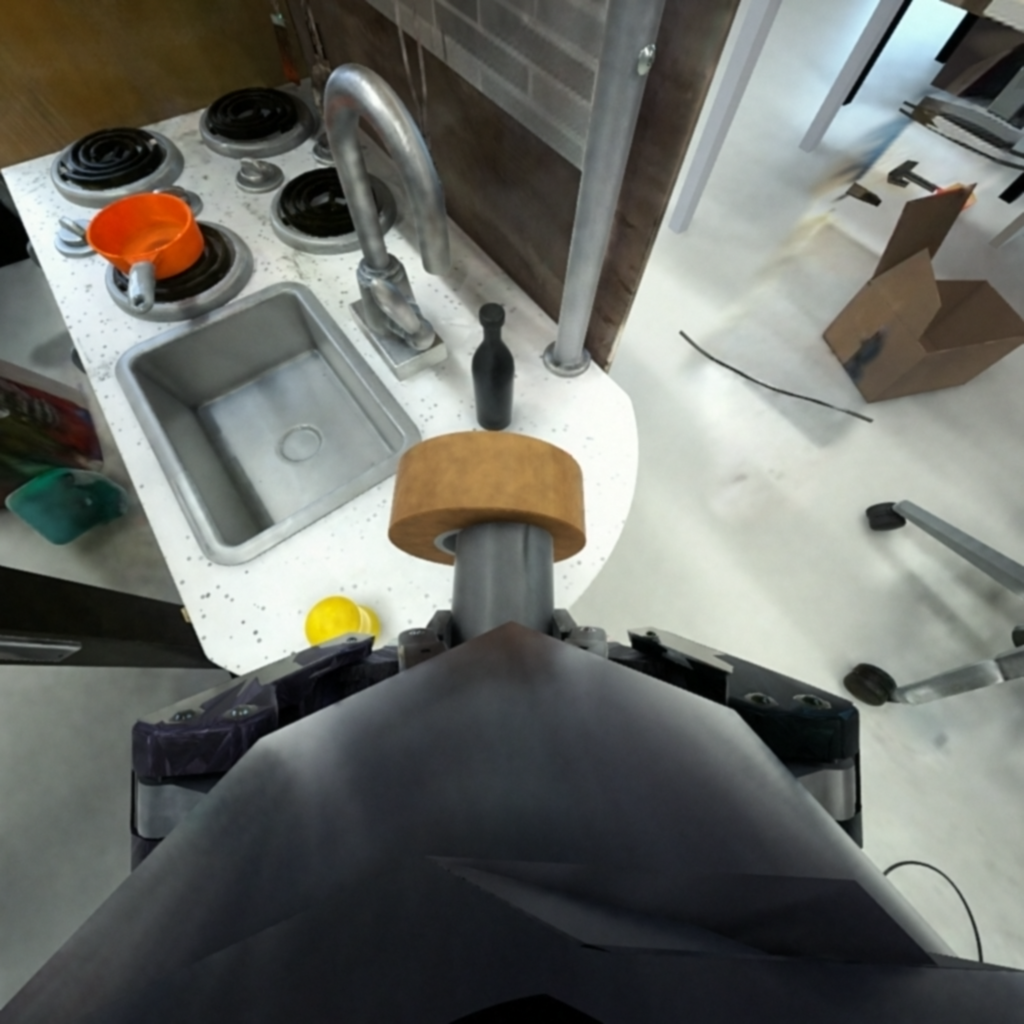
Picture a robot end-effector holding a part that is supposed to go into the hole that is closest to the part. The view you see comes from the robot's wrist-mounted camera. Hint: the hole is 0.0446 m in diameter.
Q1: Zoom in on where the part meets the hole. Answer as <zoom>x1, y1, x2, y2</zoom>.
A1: <zoom>430, 460, 670, 700</zoom>
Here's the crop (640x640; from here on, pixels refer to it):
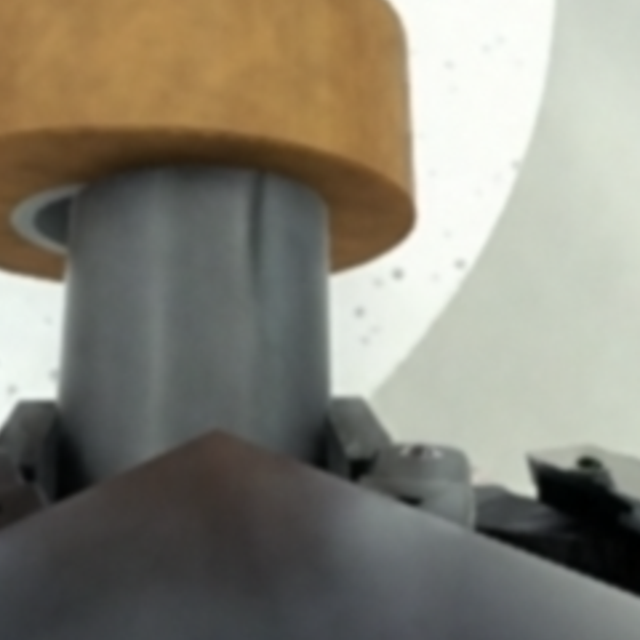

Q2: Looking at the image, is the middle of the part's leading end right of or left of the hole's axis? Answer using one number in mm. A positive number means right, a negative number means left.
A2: +7.8

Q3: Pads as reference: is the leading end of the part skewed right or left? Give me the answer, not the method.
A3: Right

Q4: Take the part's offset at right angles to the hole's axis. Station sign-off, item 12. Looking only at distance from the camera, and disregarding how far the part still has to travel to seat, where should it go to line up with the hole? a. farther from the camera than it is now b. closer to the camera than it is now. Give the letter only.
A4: a
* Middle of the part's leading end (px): (199, 209)
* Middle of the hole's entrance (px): (154, 228)
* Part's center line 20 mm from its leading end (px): (196, 325)
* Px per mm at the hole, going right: 5.4
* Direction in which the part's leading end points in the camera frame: [0.01, -0.92, 0.38]
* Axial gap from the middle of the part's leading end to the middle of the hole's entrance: 1.5 mm
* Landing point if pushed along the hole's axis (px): (199, 201)
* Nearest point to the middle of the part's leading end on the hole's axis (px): (154, 236)
